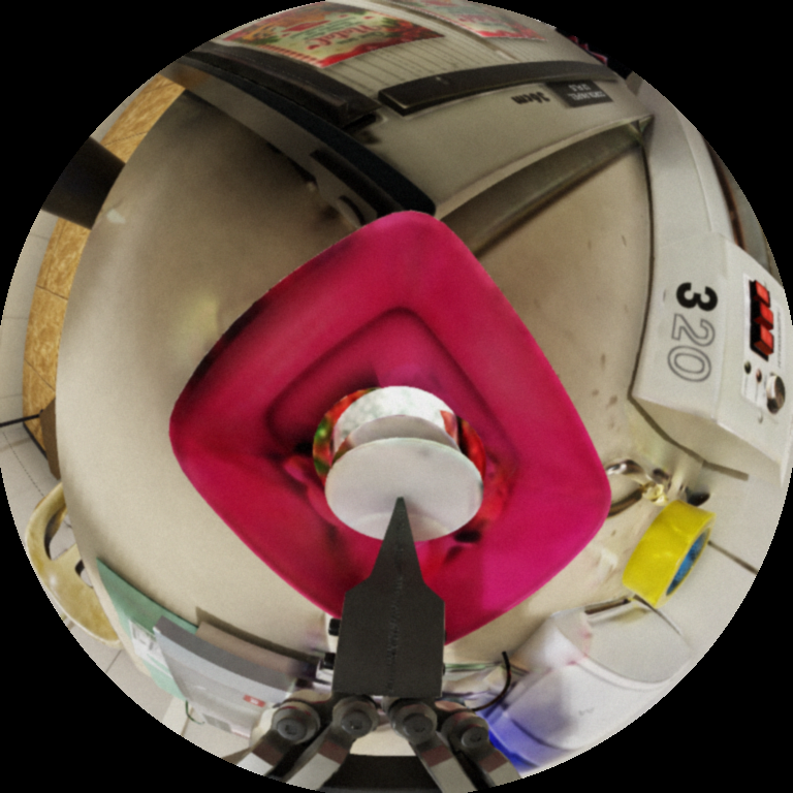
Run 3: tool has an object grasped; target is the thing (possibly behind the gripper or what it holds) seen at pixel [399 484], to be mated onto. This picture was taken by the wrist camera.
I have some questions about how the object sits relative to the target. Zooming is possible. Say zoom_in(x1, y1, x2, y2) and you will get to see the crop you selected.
zoom_in(250, 360, 520, 630)
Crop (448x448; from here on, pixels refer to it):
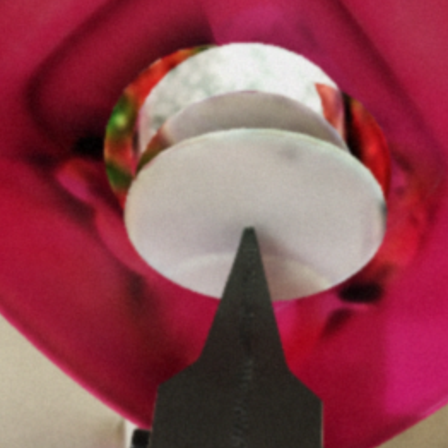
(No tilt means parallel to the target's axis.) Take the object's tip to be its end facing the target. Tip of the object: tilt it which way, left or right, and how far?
11.4° to the left
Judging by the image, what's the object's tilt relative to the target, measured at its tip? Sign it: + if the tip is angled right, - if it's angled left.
11.4°
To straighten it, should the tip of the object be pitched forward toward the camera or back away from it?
The tip should be pitched back away from the camera.
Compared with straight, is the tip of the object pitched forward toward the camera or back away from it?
The tip is pitched forward toward the camera.
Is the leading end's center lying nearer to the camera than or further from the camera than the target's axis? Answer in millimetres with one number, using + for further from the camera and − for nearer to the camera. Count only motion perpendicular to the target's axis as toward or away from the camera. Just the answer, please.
-0.6
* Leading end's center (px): (255, 228)
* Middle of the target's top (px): (247, 206)
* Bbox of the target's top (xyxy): [130, 92, 358, 299]
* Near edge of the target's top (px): (221, 94)
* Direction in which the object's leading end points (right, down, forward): [0.04, -0.50, 0.87]
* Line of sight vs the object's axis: 50.8 deg
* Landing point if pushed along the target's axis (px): (249, 203)
